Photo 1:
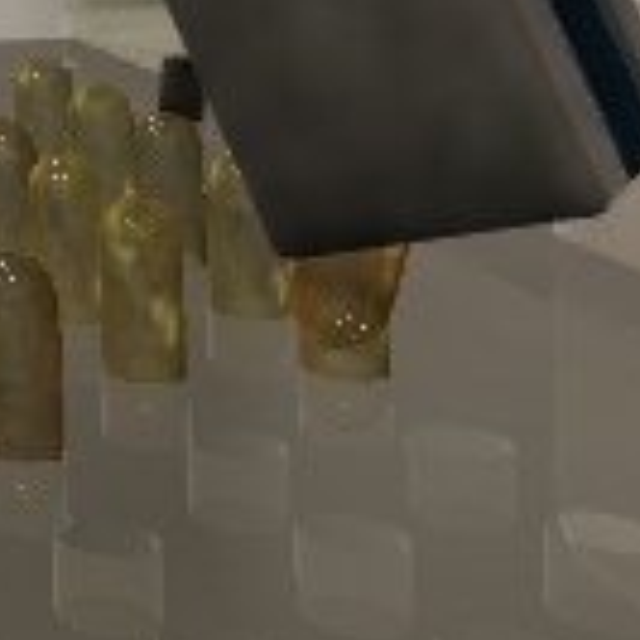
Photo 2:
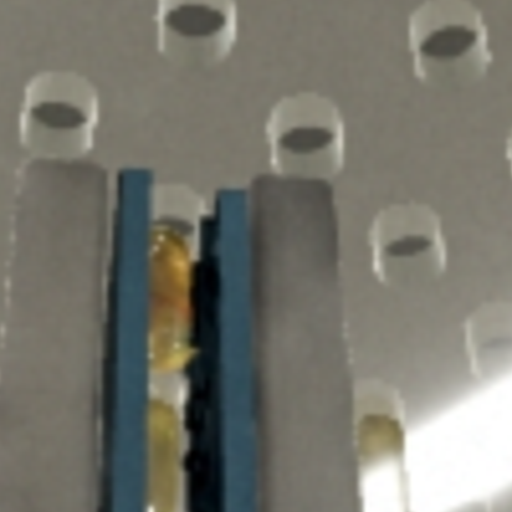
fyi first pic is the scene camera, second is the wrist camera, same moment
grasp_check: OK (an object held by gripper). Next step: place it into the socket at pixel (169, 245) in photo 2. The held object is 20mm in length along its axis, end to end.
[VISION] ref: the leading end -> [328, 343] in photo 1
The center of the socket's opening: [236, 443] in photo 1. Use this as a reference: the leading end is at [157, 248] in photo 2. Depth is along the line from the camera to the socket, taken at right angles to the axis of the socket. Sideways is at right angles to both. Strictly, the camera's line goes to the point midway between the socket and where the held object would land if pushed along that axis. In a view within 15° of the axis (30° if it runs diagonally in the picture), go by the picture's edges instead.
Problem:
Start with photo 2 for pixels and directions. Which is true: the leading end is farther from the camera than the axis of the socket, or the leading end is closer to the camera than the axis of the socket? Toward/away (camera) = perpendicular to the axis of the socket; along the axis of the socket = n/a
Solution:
Closer
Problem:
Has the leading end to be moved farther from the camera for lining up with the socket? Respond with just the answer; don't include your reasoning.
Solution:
Yes
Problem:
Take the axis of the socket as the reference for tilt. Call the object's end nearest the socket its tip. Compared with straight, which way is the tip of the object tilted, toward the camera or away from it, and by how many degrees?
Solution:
Away from the camera, 14°
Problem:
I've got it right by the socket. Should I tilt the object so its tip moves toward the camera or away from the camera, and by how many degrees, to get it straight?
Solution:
Tip toward the camera, 14°
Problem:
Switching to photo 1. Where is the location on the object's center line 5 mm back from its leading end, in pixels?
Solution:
[344, 279]
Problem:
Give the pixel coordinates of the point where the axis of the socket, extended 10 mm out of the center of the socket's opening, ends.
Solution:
[231, 309]
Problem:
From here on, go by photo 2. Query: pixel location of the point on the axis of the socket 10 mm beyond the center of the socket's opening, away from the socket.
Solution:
[166, 314]
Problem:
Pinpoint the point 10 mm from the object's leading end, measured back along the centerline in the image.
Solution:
[158, 297]
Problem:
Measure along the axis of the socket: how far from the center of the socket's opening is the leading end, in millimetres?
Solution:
8 mm
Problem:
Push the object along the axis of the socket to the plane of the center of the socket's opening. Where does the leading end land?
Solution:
[161, 191]
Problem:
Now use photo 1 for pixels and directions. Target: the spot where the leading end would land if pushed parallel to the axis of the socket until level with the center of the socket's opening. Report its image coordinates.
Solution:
[331, 459]
